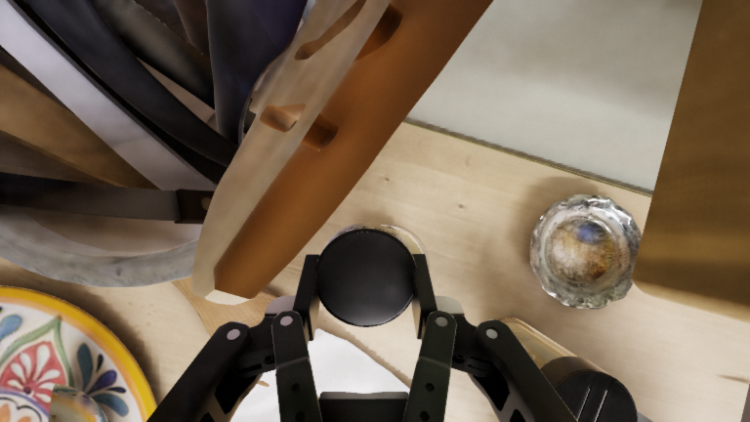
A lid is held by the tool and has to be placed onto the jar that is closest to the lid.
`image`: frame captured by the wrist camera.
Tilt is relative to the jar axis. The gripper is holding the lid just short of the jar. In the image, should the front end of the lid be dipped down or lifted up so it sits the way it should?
down

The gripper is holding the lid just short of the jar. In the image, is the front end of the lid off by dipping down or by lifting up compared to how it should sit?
up

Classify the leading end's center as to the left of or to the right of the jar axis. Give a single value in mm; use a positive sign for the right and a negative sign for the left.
-12.3

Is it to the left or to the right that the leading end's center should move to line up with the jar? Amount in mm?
Right, 12.3 mm
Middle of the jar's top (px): (388, 267)
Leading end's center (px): (366, 270)
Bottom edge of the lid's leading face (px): (366, 316)
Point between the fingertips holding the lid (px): (366, 264)
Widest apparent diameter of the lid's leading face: 97 px
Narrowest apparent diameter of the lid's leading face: 93 px
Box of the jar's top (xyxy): [347, 226, 429, 309]
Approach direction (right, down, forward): [-0.03, 0.03, 1.00]
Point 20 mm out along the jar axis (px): (391, 273)
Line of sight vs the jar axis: 9°
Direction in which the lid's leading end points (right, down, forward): [-0.01, -0.15, 0.99]
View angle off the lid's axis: 19°

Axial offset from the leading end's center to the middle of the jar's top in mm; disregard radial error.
Unclear when looking along the axis: about 1 to 21 mm. A side view would settle it.
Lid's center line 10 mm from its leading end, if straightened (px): (366, 273)
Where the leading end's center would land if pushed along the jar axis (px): (366, 267)
